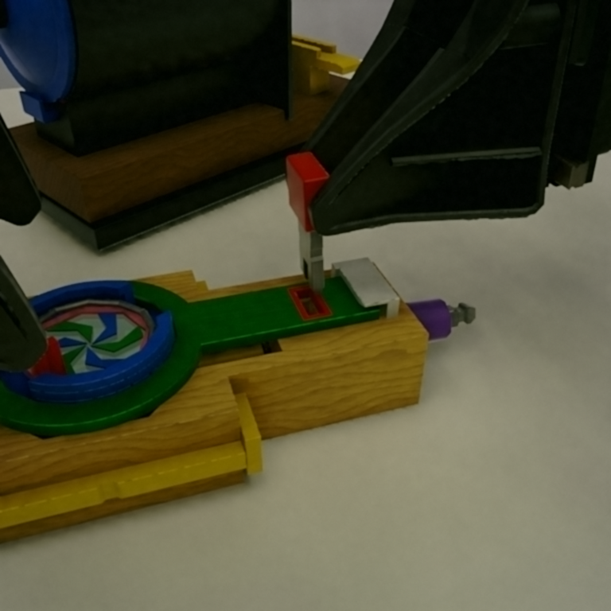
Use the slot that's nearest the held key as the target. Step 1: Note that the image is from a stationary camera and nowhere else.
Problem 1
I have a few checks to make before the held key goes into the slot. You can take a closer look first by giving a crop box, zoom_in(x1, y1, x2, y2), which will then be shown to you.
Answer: zoom_in(200, 110, 410, 320)
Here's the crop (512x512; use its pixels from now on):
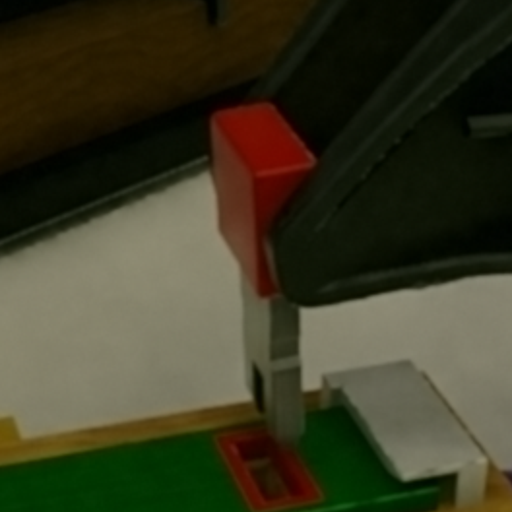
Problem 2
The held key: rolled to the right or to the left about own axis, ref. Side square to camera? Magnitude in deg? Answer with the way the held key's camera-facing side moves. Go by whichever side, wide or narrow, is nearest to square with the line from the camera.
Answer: 17 degrees right
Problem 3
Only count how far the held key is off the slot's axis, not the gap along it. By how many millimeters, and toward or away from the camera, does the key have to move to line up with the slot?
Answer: 3 mm toward the camera.
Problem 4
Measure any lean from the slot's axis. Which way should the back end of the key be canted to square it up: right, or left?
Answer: It should be canted right.
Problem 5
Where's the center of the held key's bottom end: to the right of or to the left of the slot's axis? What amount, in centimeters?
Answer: 0.1 cm right
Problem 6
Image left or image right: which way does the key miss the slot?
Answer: Image right
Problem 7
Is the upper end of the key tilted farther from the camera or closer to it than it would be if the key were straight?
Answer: closer
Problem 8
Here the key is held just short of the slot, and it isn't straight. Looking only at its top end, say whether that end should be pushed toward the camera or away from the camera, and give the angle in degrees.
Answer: Away from the camera, 2°
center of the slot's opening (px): (267, 467)
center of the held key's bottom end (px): (274, 427)
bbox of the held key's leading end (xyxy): [252, 401, 298, 454]
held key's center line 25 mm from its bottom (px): (269, 297)
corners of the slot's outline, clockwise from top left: (232, 441), (269, 435), (303, 493), (264, 500)
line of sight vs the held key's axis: 54 degrees
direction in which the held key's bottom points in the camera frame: [0.04, 0.79, 0.61]
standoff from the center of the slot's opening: 0.6 cm
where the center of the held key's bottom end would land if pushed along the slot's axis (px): (274, 457)
